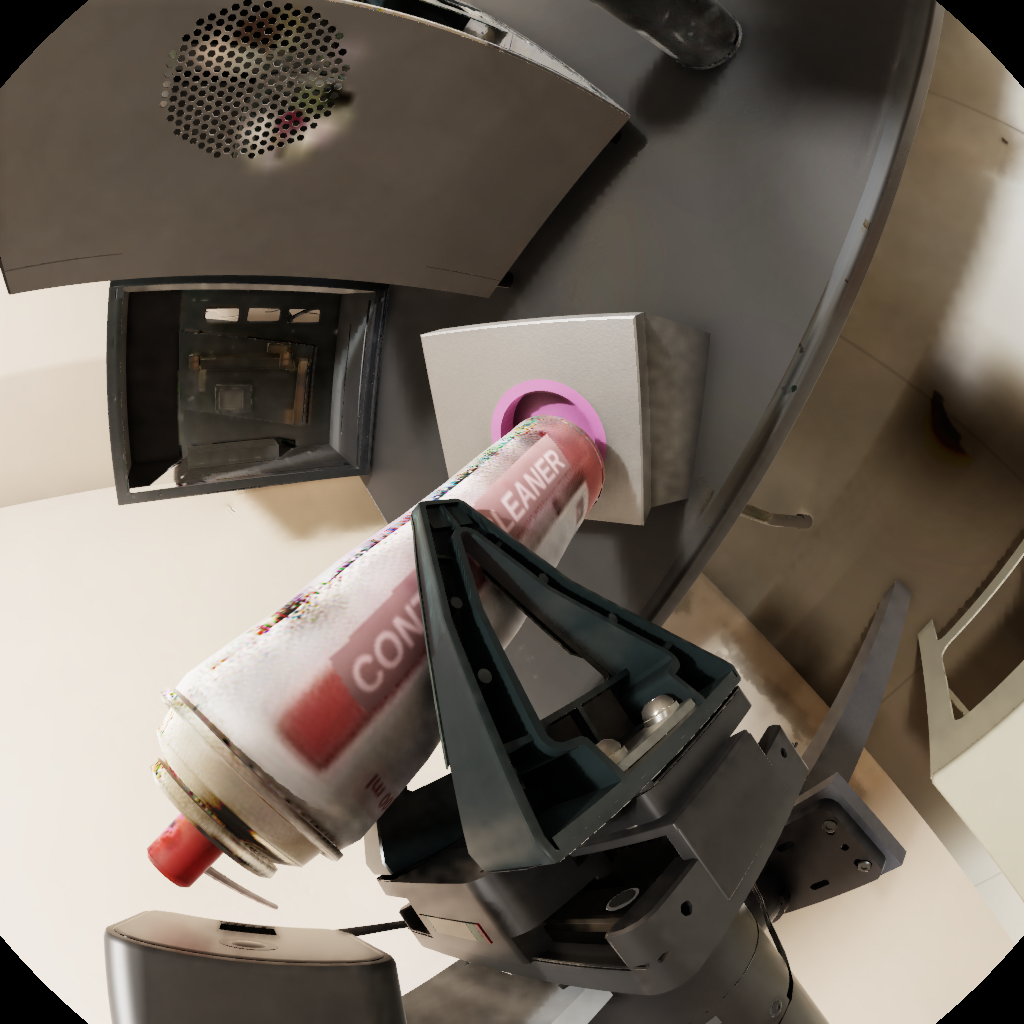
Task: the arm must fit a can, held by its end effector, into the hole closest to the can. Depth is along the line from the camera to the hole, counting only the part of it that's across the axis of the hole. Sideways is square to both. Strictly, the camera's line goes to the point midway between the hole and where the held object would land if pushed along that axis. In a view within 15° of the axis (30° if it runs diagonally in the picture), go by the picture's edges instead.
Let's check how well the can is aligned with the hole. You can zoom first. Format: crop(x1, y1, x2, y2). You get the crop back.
crop(250, 260, 830, 840)
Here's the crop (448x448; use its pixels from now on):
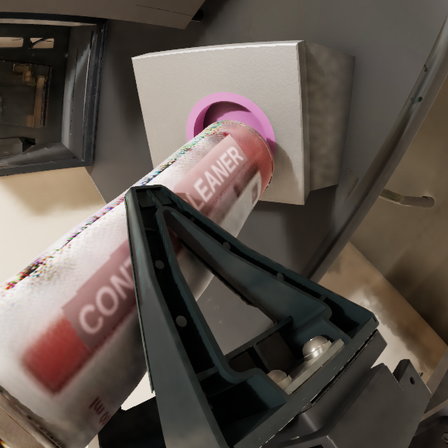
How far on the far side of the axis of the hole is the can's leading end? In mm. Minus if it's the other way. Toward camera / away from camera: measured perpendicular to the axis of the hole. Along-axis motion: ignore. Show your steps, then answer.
Leading end at x=234, y=160, hole at x=228, y=140
Gap along the axis ≈ 19.8 mm
Pushed straight in, it lands at x=246, y=147
Its miss has a component of 7.8 px towards the camera
Scale that way ≈ 1.43 px/mm
Offset = 7.8 / 1.43 = 5.5 mm
Answer: -5.5
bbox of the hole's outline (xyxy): [193, 101, 266, 176]
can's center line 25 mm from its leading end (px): x=215, y=180
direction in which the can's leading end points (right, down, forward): [0.44, -0.47, 0.76]
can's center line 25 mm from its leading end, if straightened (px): x=215, y=180
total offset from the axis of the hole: 11.9 mm
